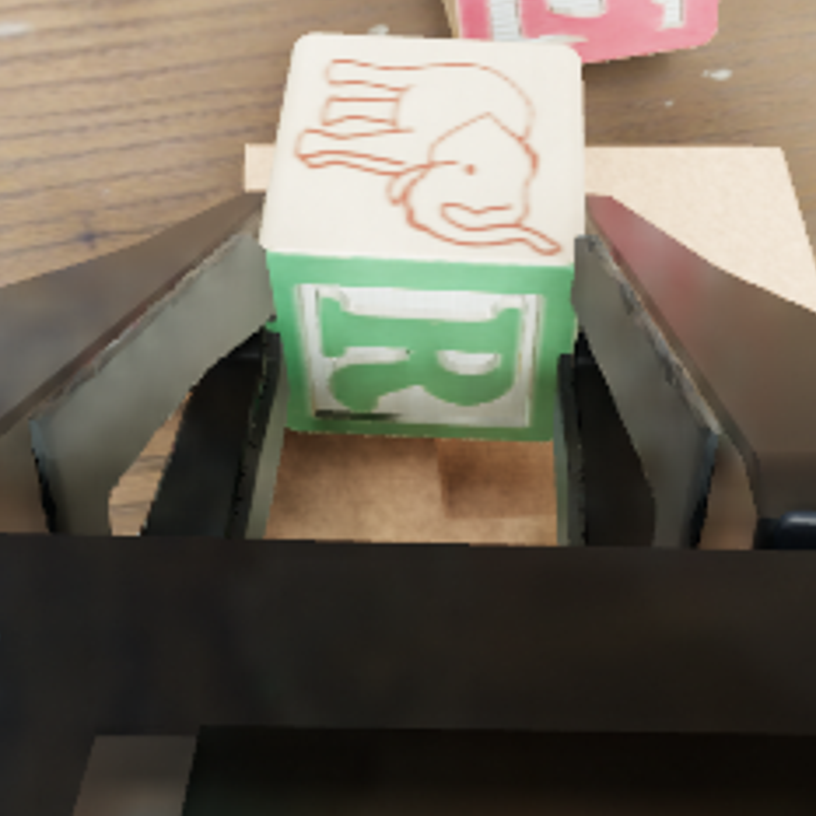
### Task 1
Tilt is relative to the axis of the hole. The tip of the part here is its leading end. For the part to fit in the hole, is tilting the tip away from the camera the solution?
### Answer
Yes
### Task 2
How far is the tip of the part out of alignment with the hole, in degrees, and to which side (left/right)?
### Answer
9 degrees, right
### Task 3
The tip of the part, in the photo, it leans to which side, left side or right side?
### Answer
right
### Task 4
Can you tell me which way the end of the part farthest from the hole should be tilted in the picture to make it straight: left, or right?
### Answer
Right
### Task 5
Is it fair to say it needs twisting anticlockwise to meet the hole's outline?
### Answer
Yes
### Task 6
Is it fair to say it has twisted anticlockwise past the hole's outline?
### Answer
No
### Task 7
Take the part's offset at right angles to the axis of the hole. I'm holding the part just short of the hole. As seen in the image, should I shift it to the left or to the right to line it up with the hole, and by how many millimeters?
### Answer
To the right, 16.8 mm
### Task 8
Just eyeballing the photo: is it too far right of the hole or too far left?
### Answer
It's too far left.
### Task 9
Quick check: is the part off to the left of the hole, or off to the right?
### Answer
It's off to the left.
